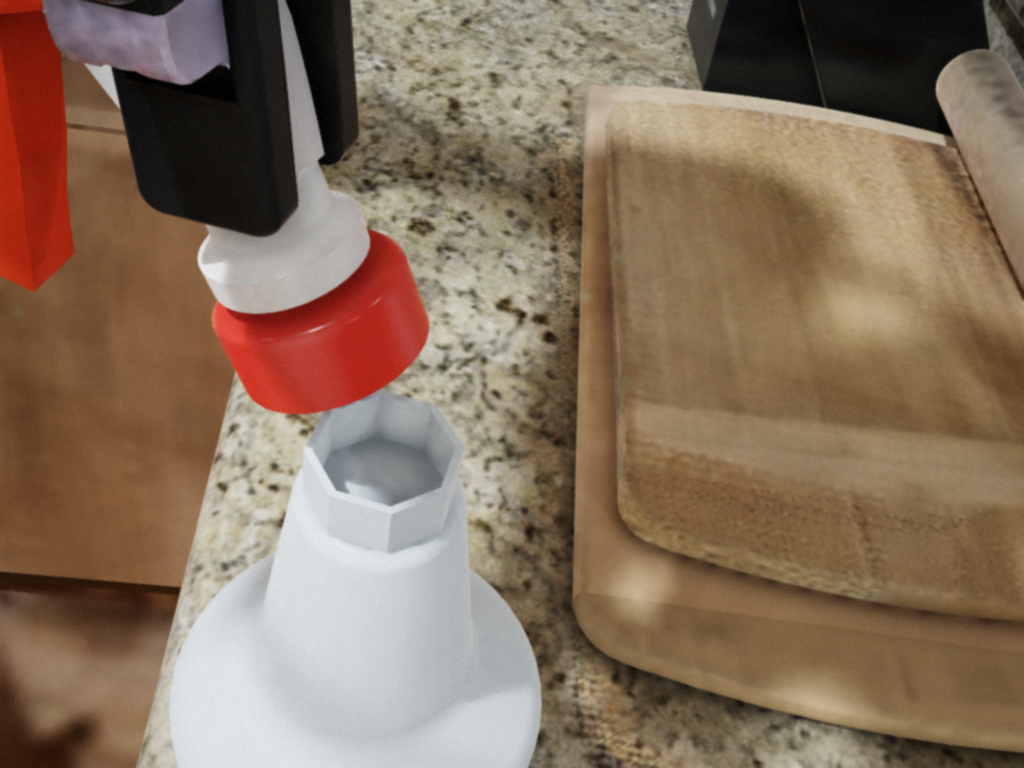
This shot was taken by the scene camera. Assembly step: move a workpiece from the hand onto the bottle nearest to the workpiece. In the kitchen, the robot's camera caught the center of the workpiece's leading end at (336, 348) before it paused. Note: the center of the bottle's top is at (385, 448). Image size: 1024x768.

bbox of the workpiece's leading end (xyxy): [243, 290, 429, 414]
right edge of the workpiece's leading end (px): (429, 325)
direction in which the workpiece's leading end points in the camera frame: [0.24, 0.75, 0.61]
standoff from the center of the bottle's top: 12.6 mm
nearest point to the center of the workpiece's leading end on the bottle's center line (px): (390, 399)
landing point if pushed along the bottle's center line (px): (333, 398)

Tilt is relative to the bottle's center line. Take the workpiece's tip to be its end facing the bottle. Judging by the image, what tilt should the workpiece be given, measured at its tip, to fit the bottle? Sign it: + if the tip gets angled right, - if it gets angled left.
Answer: -22°

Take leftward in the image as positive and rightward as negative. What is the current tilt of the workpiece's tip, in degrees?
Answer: -22°

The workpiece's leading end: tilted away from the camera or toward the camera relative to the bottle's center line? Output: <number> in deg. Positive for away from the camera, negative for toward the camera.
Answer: -9

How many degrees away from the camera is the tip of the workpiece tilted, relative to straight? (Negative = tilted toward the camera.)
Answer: -9°

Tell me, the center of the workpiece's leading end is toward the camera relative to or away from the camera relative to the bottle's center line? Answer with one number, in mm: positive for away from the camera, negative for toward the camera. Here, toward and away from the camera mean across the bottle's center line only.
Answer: 10.7
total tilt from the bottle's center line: 24°
